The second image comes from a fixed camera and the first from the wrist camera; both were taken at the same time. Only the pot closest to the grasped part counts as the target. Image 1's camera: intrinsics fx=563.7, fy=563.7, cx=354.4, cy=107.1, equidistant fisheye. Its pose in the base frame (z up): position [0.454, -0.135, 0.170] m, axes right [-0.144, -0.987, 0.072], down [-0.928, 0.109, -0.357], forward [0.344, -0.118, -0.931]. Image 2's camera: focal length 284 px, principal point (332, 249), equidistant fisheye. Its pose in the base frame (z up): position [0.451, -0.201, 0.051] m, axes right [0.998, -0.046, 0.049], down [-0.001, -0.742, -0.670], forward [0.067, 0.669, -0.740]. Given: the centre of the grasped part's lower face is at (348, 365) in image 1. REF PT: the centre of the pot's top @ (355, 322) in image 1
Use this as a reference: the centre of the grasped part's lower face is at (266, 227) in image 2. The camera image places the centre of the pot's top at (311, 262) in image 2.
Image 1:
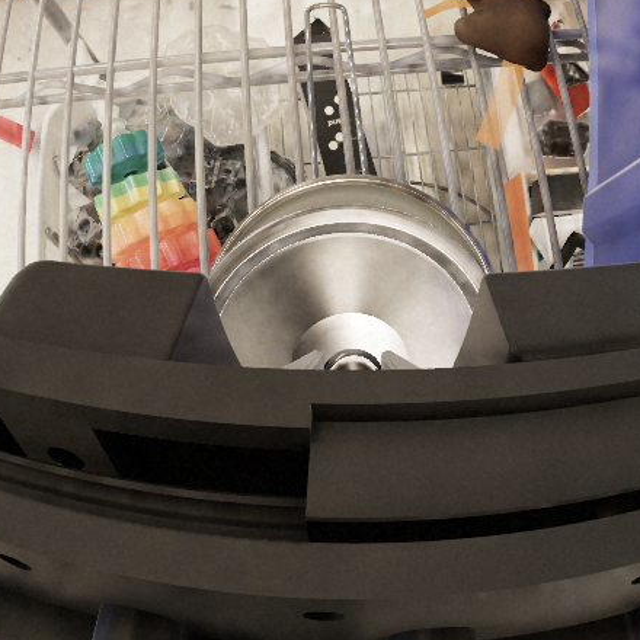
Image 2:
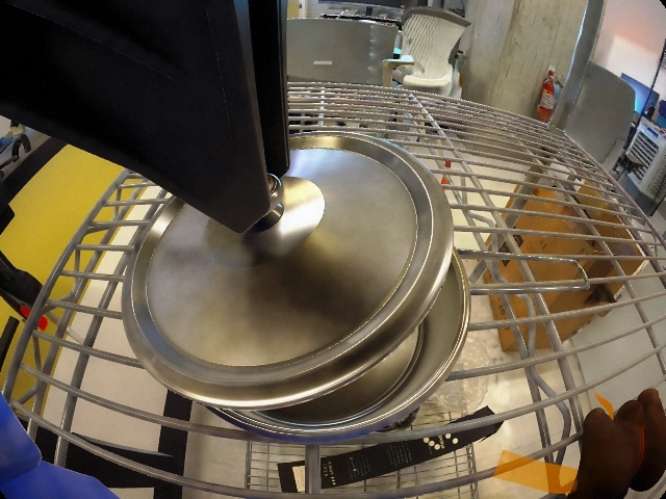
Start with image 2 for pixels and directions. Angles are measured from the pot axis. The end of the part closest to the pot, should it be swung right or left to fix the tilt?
It should be swung left.
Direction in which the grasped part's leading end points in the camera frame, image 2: [0.18, 0.64, 0.75]
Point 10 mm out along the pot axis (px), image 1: (357, 322)
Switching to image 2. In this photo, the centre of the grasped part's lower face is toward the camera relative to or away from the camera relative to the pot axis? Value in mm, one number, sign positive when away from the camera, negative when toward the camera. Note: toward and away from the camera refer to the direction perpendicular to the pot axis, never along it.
6
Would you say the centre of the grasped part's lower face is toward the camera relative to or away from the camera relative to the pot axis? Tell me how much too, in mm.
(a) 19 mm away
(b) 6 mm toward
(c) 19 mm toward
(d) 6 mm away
d
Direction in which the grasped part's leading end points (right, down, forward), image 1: [-0.12, 0.13, 0.98]
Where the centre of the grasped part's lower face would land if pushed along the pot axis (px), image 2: (270, 250)
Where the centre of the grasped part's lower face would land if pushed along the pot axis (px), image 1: (346, 362)
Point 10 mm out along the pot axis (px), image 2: (311, 238)
